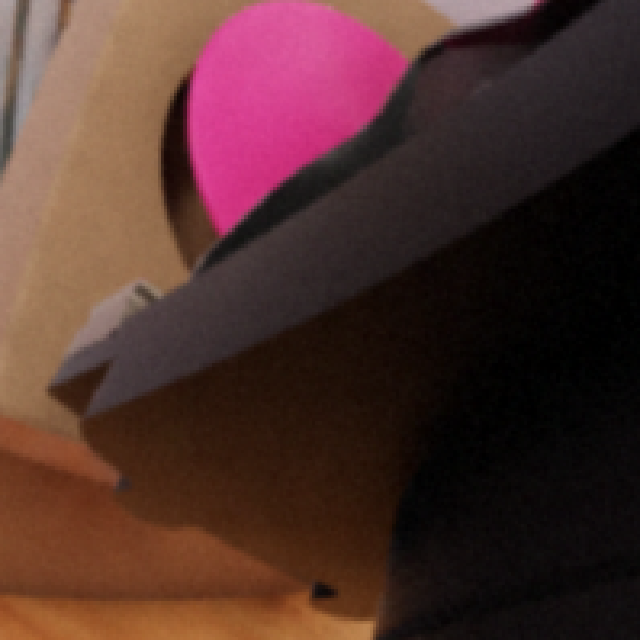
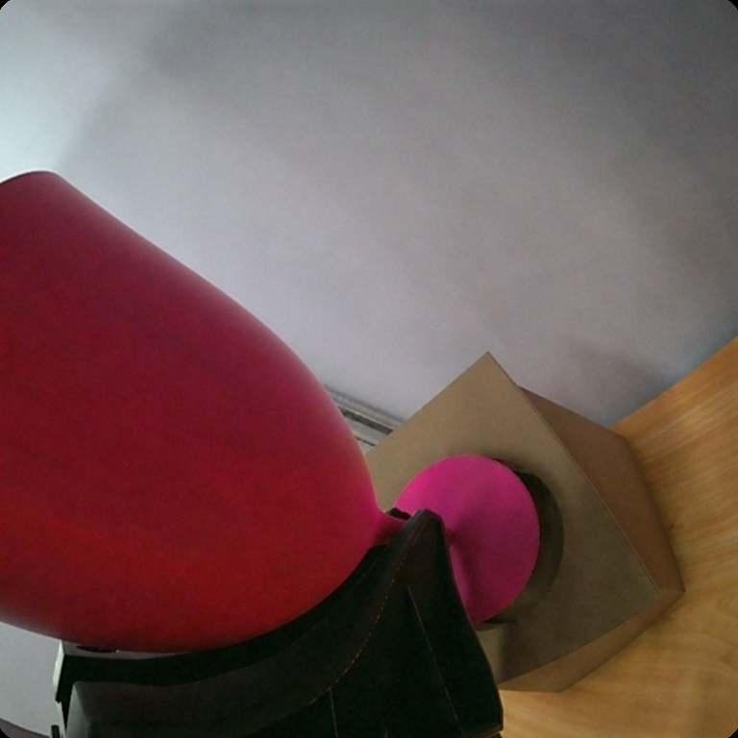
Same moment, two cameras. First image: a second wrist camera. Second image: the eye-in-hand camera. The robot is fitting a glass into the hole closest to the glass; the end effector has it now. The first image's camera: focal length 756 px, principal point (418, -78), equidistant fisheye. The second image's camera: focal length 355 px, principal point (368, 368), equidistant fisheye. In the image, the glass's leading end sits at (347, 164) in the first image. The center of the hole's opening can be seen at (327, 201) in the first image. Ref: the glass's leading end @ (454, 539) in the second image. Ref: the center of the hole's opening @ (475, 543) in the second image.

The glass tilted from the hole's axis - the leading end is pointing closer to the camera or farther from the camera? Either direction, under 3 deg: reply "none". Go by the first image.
none
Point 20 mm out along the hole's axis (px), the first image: (392, 168)
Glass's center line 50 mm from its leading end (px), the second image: (376, 527)
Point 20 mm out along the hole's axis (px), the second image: (453, 540)
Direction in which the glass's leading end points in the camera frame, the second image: [0.68, 0.43, 0.59]
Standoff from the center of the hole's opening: 10.4 mm
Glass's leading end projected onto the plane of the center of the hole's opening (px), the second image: (465, 541)
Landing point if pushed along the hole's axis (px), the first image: (315, 181)
